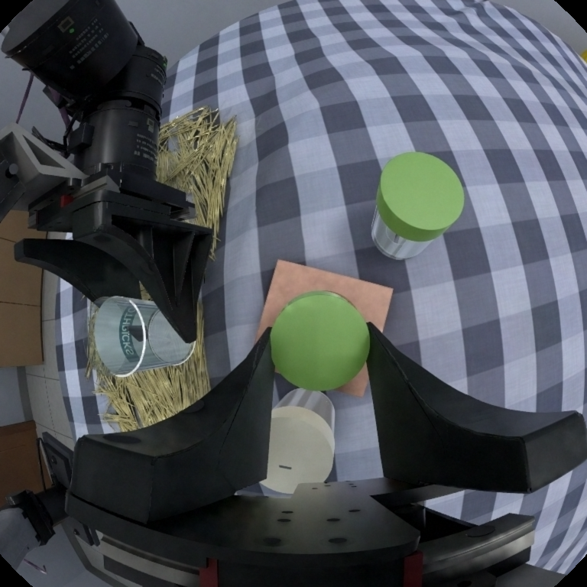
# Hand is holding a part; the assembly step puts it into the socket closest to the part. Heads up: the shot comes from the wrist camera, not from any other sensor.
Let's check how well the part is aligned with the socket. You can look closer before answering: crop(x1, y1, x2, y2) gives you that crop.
crop(240, 240, 410, 410)
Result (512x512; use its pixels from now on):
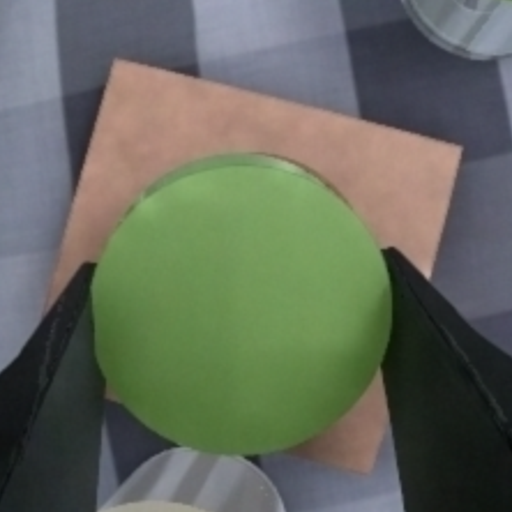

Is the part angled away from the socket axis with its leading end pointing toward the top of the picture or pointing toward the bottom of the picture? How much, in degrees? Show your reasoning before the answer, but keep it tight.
Leading end at (237, 285)
20 mm back along its center line: (241, 315)
If it were straight, that would be at (226, 290)
The difference has a component of 25.4 px toward the bottom of the picture
At about 6.13 px/mm, that's 25.4 / 6.13 = 4.1 mm
Its tail end leans asin(4.1 / 20) = 12° that way, so its leading end points toward the top of the picture
Answer: 12° up

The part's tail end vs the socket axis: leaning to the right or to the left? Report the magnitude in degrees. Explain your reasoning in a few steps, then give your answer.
Leading end at (237, 285)
20 mm back along its center line: (241, 315)
If it were straight, that would be at (226, 290)
The difference has a component of 14.6 px to the right
At about 6.14 px/mm, that's 14.6 / 6.14 = 2.4 mm
Its tail end leans asin(2.4 / 20) = 7° that way, so its leading end points to the left
Answer: 7° right

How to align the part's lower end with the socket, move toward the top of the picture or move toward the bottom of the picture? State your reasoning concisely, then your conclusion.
Leading end at (237, 285), socket at (251, 269)
Gap along the axis ≈ 34.2 mm
Pushed straight in, it lands at (250, 279)
Its miss has a component of 9.7 px toward the bottom of the picture
Scale that way ≈ 4.38 px/mm
Offset = 9.7 / 4.38 = 2.2 mm
Answer: Up
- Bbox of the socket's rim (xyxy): [136, 152, 369, 385]
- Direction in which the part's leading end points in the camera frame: [0.06, -0.10, 0.99]
